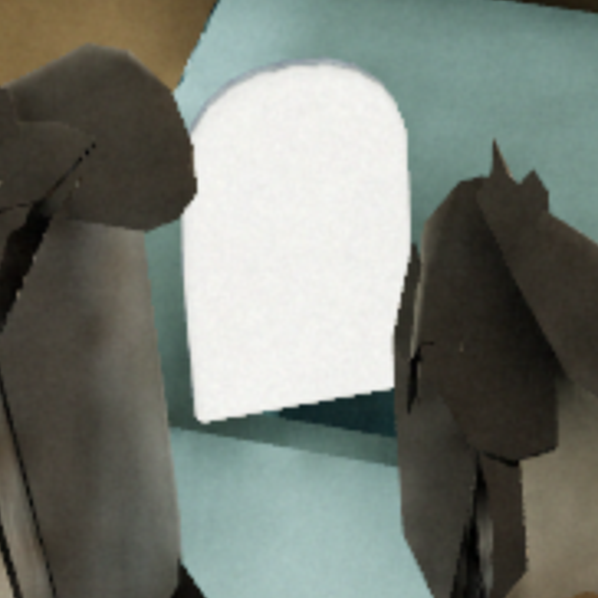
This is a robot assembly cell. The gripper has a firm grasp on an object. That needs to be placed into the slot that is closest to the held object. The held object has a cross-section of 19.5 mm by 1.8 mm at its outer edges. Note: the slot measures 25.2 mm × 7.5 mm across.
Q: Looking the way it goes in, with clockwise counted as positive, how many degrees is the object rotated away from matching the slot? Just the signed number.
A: -26
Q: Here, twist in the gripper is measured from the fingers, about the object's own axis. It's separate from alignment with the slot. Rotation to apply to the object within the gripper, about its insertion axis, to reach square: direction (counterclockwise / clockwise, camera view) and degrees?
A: clockwise, 14°
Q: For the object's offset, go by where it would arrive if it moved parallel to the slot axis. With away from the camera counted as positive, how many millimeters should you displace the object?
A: 0.7 mm
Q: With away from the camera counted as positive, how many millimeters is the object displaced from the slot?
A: -0.7 mm
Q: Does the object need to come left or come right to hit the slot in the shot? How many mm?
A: Right, 8.5 mm
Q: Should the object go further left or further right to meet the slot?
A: right
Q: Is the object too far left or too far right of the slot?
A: left
